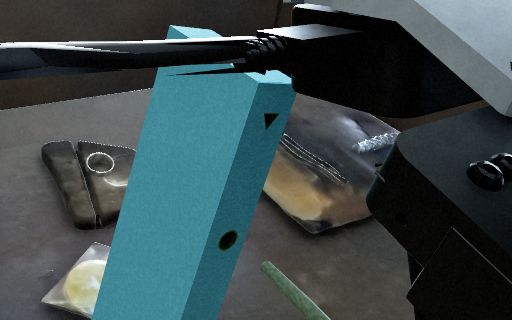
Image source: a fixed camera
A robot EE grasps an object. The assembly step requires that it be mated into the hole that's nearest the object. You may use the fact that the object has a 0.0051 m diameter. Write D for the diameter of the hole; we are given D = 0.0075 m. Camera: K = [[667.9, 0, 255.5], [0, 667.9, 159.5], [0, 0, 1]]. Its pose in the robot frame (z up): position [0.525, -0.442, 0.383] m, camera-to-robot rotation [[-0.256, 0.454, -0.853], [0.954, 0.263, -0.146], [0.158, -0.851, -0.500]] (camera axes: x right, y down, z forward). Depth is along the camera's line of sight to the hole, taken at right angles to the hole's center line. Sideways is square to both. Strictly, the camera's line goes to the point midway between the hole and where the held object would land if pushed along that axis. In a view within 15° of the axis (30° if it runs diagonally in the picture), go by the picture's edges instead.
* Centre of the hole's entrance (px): x=228, y=240
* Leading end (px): x=263, y=264
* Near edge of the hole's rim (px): x=223, y=236
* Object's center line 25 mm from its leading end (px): x=312, y=312
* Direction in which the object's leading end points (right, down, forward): [-0.61, -0.52, 0.60]
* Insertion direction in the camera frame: [-0.63, -0.48, 0.61]
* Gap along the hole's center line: 17 mm
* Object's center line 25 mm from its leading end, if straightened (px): x=314, y=309
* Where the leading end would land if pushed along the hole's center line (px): x=232, y=235
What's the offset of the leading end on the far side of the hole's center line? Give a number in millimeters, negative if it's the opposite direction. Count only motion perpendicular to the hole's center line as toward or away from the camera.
0
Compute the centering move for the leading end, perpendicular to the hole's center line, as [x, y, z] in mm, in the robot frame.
[1.3, -0.9, -1.4]
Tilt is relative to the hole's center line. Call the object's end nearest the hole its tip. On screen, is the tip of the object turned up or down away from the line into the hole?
up
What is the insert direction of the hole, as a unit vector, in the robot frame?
[-0.58, -0.82, 0.00]
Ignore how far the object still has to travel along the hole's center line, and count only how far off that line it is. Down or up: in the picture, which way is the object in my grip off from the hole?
up
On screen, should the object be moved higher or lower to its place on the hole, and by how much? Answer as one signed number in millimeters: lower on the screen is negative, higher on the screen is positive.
-2 mm
